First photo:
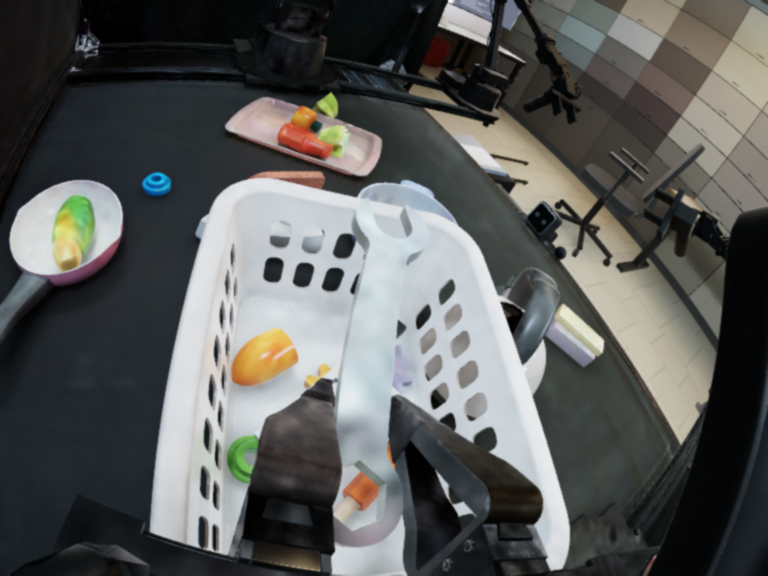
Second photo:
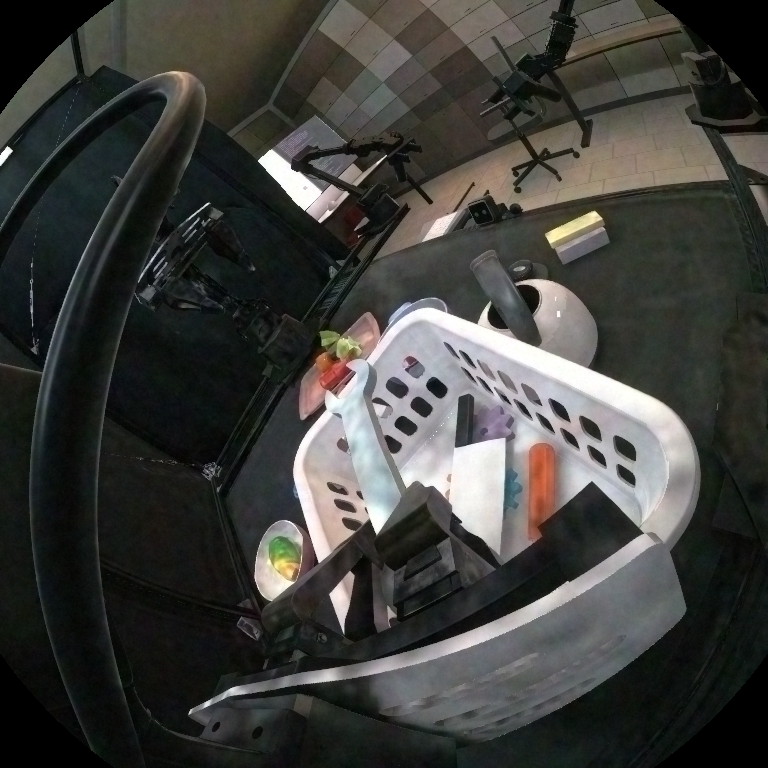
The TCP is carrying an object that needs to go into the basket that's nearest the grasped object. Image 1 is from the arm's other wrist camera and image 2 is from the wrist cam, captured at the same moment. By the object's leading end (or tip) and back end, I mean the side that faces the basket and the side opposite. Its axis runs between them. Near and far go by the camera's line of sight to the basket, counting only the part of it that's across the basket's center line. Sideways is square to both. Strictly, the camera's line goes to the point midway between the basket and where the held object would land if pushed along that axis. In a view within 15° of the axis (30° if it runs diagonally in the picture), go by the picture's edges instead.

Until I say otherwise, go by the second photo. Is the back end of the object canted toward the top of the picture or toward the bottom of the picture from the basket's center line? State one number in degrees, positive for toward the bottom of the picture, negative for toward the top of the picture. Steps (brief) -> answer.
Leading end at [383, 460]
10 mm back along its center line: [371, 454]
If it were straight, that would be at [370, 454]
The difference has a component of 0.4 px toward the bottom of the picture
At about 1.8 px/mm, that's 0.4 / 1.8 = 0.2 mm
Its back end leans asin(0.2 / 10) = 1° that way, so its leading end points toward the top of the picture
Final answer: 1
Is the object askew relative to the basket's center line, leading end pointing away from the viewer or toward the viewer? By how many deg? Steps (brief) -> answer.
Leading end at [383, 460]
10 mm back along its center line: [371, 454]
If it were straight, that would be at [370, 454]
The difference has a component of 0.7 px toward the viewer
At about 1.08 px/mm, that's 0.7 / 1.08 = 0.6 mm
Its back end leans asin(0.6 / 10) = 3° that way, so its leading end points away from the viewer
Final answer: Away, 3°
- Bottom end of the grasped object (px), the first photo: [377, 337]
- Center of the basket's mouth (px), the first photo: [374, 358]
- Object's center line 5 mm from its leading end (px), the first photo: [380, 332]
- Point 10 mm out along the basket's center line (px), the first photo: [380, 349]
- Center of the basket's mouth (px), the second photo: [415, 463]
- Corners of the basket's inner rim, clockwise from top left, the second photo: [413, 316], [688, 453], [406, 720], [300, 456]
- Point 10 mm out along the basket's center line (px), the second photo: [404, 457]
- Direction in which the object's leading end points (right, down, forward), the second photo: [0.65, 0.49, 0.58]
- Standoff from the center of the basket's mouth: 24.0 mm
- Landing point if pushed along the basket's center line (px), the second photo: [409, 475]
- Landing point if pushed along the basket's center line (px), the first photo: [361, 362]
